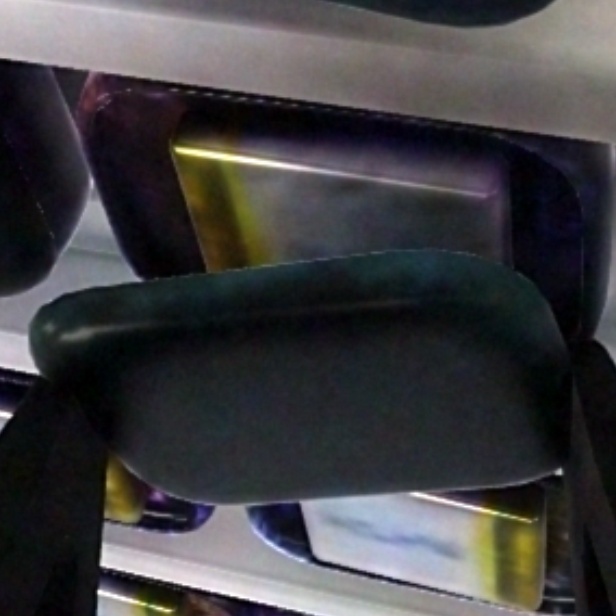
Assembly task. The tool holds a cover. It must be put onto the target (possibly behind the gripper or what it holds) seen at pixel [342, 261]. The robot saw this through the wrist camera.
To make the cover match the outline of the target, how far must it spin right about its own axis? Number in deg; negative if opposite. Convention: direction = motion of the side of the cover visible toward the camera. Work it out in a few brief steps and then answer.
Across its leading end, its midline runs from (84, 402) to (571, 355)
Matched to the target, that would run from (66, 379) to (576, 381)
So it's rolled about 12° left
Answer: 12
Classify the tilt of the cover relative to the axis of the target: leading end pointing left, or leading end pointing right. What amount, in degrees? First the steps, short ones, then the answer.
Leading end at (315, 380)
10 mm back along its center line: (307, 490)
If it were straight, that would be at (286, 486)
The difference has a component of 21.3 px right
At about 11.81 px/mm, that's 21.3 / 11.81 = 1.8 mm
Its back end leans asin(1.8 / 10) = 10° that way, so its leading end points left
Answer: Left, 10°
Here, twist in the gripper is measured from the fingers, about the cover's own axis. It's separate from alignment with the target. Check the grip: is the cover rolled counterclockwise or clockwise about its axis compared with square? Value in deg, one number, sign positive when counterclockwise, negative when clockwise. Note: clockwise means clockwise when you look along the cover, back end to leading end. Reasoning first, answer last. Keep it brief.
Across its leading end, its midline runs from (84, 402) to (571, 355)
Square in the fingers, that would run from (63, 372) to (575, 388)
So it's rolled about 15° counterclockwise
Answer: 15
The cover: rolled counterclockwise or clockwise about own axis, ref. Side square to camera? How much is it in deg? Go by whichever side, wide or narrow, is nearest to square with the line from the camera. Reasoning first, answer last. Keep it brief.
Across its leading end, its midline runs from (84, 402) to (571, 355)
Square to the camera, that would run from (59, 359) to (572, 401)
So it's rolled about 21° counterclockwise
Answer: Counterclockwise, 21°
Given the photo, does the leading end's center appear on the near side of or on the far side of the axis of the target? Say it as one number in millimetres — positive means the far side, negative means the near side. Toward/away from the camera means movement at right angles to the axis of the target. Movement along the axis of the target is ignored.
8.5
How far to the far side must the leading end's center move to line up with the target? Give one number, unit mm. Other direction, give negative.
-8.5
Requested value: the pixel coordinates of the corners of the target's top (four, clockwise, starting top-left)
(160, 146), (500, 193), (508, 365), (213, 316)
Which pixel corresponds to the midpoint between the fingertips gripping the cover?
(327, 385)
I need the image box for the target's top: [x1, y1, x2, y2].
[160, 146, 508, 365]
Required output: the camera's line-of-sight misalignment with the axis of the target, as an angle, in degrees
59°
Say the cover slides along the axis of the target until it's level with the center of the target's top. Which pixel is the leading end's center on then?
(335, 308)
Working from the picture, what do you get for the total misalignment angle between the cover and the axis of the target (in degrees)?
10°
